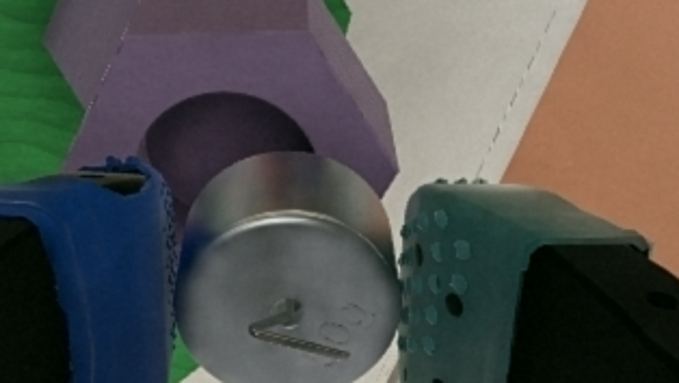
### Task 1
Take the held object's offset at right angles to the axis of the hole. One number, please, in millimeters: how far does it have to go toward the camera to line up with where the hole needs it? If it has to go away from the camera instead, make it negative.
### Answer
-3 mm
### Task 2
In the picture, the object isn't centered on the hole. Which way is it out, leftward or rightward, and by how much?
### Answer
Rightward, 8 mm
